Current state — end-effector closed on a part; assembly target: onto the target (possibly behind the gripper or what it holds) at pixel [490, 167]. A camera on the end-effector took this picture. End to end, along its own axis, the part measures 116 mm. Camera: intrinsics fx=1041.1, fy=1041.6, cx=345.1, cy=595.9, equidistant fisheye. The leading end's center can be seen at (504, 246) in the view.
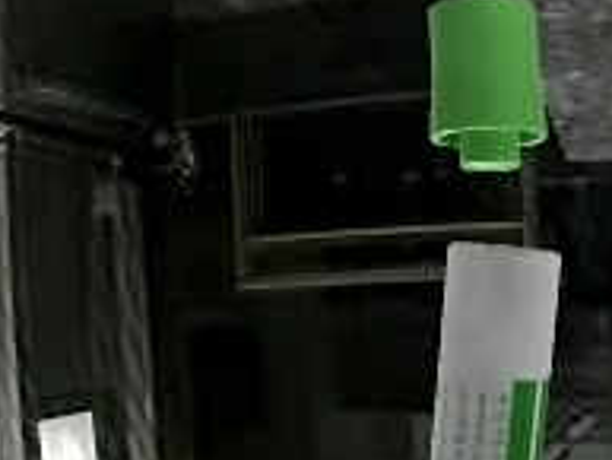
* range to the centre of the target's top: 17.0 cm
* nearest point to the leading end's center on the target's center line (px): (494, 252)

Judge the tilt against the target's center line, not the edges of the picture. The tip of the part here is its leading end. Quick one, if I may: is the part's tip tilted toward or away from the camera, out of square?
Toward
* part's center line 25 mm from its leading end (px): (491, 408)

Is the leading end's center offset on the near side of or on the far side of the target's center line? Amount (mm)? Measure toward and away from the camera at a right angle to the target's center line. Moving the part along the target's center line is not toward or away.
Can't tell exactly from this view: somewhere between 18.0 mm to the near side and 5.0 mm to the near side. A closer look or another angle would help.
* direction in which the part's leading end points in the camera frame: [0.06, -0.93, -0.36]
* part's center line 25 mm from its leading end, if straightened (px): (510, 411)
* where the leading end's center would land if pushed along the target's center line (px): (500, 157)
